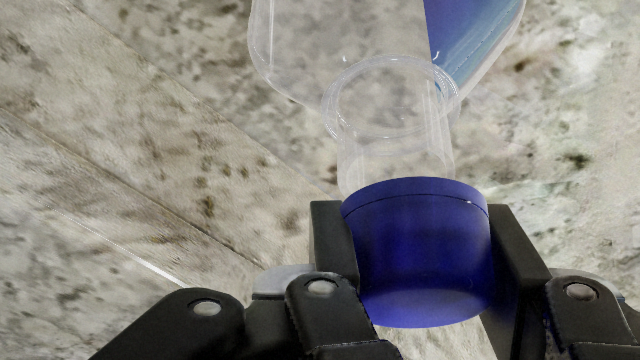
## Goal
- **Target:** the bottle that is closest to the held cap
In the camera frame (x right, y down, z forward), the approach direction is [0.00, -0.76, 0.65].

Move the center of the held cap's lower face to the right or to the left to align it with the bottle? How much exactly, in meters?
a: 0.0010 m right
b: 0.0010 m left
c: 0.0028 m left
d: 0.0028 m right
c
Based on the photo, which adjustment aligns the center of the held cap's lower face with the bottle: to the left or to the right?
Left
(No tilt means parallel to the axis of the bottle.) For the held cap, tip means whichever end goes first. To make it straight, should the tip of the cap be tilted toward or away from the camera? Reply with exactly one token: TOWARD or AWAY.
AWAY
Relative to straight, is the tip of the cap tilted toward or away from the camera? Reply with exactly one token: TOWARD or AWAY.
TOWARD
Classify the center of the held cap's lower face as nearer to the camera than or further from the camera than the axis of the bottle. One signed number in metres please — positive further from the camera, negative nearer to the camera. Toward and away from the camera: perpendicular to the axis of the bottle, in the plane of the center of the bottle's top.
0.0037
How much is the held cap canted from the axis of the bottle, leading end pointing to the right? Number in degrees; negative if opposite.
1
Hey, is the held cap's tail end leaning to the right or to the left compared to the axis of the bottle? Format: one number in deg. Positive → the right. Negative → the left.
-1
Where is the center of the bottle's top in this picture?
[396, 178]
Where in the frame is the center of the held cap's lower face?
[412, 210]
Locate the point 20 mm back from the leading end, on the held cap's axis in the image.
[418, 300]
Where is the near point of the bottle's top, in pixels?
[392, 138]
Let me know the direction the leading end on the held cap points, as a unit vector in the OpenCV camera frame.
[-0.01, -0.88, 0.47]
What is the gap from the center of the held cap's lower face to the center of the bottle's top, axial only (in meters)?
0.0061 m
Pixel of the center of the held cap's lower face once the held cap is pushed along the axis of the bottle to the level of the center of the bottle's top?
[409, 188]
